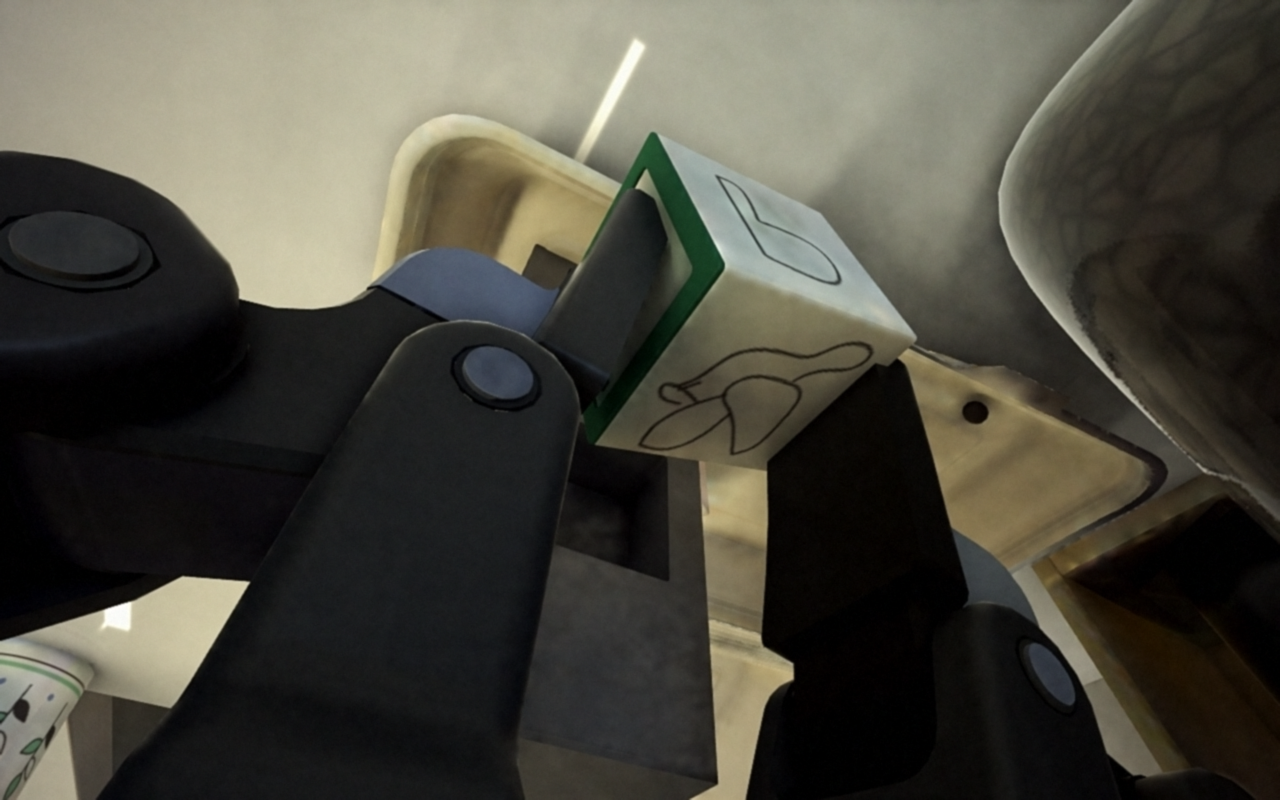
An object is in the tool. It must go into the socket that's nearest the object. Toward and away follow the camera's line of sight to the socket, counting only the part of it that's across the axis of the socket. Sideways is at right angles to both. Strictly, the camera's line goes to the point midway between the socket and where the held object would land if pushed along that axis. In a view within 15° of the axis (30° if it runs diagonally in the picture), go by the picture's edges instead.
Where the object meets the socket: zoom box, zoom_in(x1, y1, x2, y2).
zoom_in(260, 140, 810, 690)
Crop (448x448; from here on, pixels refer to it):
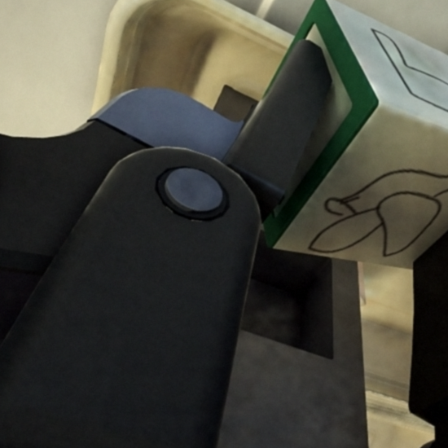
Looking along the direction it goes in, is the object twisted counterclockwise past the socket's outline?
Yes.
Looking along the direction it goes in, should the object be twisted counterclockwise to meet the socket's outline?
No.
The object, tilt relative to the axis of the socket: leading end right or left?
left
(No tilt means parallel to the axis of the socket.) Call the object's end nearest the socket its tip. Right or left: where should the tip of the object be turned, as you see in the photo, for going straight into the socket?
right
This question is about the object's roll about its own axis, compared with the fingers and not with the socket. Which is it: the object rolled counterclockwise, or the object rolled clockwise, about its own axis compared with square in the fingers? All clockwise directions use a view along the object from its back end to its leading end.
counterclockwise
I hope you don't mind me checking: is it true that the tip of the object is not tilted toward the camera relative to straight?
Yes
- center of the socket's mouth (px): (269, 280)
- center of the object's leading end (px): (328, 200)
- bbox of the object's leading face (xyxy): [243, 131, 415, 271]
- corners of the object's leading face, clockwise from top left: (243, 131), (371, 167), (415, 271), (264, 249)
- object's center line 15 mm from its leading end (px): (371, 143)
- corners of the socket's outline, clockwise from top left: (214, 211), (333, 258), (333, 360), (182, 310)
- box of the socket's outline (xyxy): [182, 211, 333, 360]
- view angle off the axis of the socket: 45°
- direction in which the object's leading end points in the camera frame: [-0.48, 0.64, 0.60]
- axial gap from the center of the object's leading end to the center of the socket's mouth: 26 mm
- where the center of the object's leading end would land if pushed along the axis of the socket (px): (272, 281)
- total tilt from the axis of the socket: 3°
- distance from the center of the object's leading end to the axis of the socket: 1 mm
